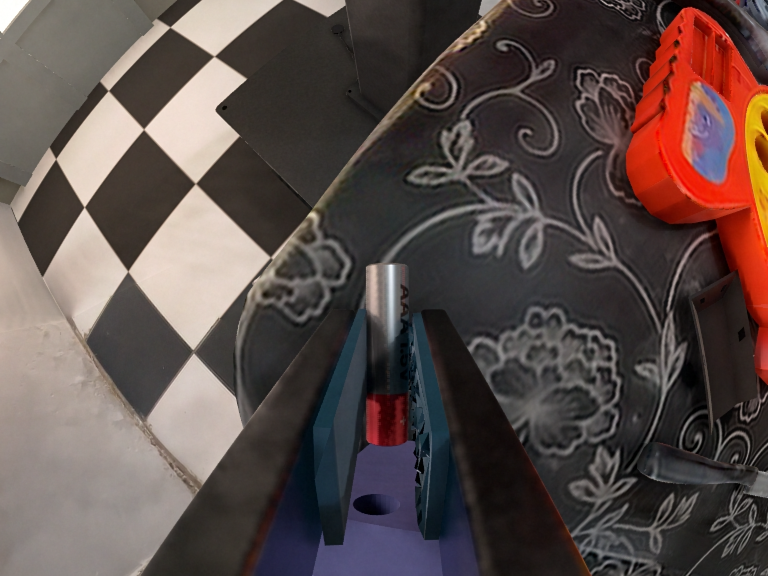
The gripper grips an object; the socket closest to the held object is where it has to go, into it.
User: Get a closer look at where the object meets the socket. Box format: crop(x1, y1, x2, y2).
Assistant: crop(160, 266, 470, 576)
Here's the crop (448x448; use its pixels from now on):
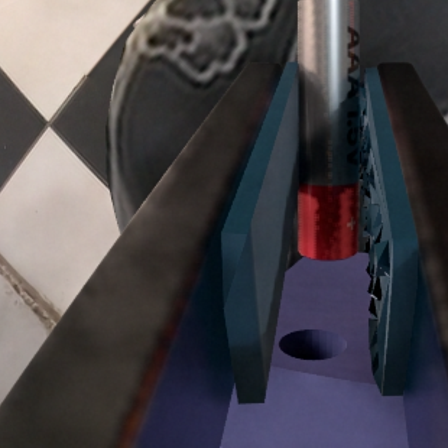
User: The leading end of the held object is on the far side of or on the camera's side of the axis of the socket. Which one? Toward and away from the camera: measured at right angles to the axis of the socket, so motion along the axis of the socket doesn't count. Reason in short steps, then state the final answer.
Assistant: Leading end at (328, 257), socket at (312, 344)
Gap along the axis ≈ 12.3 mm
Pushed straight in, it lands at (327, 320)
Its miss has a component of 23.4 px away from the camera
Scale that way ≈ 2.6 px/mm
Offset = 23.4 / 2.6 = 9.0 mm
Answer: Far side
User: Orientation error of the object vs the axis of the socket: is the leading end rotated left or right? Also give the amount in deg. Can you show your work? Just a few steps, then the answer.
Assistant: Leading end at (328, 257)
30 mm back along its center line: (328, 84)
If it were straight, that would be at (330, 84)
The difference has a component of 2.1 px left
At about 6.05 px/mm, that's 2.1 / 6.05 = 0.3 mm
Its rear end leans asin(0.3 / 30) = 1° that way, so its leading end points right
Answer: 1° right
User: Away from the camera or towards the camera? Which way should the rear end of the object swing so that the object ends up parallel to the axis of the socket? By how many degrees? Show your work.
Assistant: If it were straight, the object would be seen about 70° from end-on
It's seen about 70° from end-on
Its rear end leans 70 - 70 = 0°
Answer: 0°
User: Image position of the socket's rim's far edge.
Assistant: (313, 329)
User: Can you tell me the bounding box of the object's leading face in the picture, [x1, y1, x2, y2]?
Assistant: [298, 248, 358, 268]
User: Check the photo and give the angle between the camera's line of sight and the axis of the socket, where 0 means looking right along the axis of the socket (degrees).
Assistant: 61
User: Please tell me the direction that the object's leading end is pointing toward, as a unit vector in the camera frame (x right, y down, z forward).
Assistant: [0.00, 1.00, -0.07]
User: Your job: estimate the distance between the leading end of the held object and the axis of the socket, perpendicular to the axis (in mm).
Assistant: 9.3
